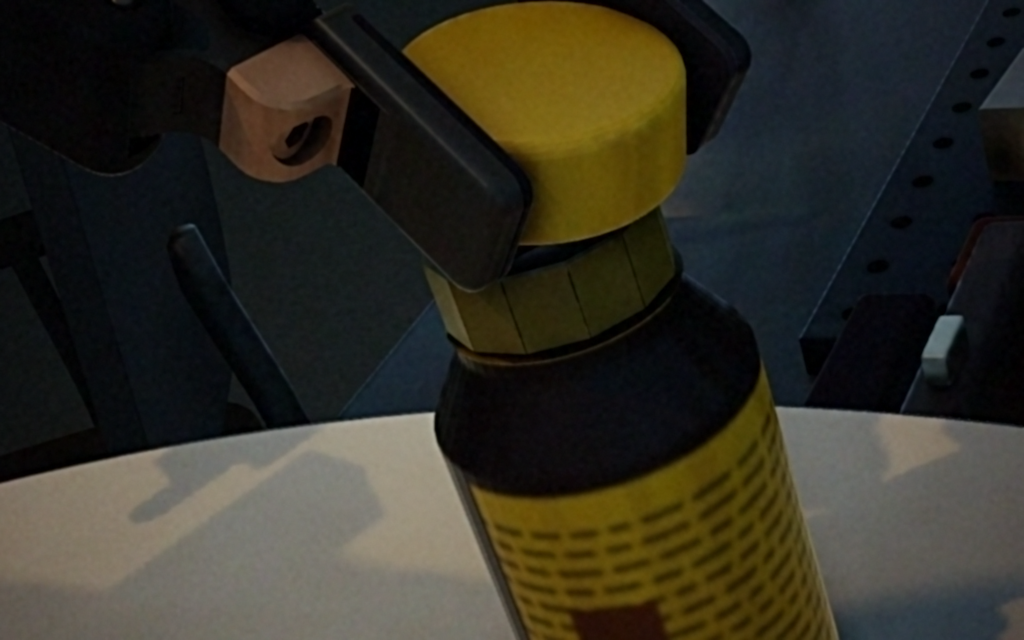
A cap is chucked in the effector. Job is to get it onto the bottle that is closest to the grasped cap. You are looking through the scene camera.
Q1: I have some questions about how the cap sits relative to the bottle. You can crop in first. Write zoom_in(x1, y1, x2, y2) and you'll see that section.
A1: zoom_in(130, 0, 630, 500)
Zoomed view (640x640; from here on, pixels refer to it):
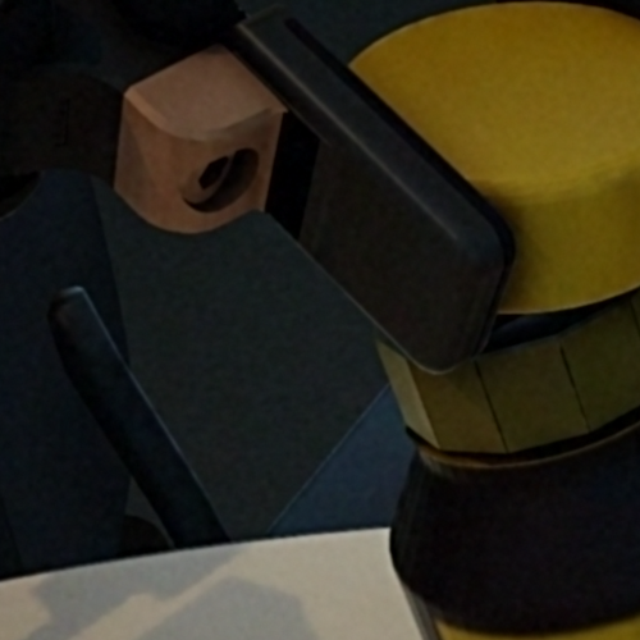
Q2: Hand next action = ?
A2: Swing the cap's tail end 12 deg to the left and 11 deg away from the viewer, pivoting on its bottom. Move the cap 2.9 mm to the left and 2.0 mm away from the viewer. Then guide it straight on.
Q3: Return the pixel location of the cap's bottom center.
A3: [525, 213]
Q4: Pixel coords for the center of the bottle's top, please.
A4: [519, 276]
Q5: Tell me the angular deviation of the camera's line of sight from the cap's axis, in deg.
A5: 57 deg
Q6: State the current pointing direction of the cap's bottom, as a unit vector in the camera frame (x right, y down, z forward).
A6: [0.07, 0.78, 0.62]
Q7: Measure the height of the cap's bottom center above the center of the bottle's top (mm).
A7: 8.1 mm
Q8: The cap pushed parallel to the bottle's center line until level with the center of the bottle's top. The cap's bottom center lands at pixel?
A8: [545, 275]
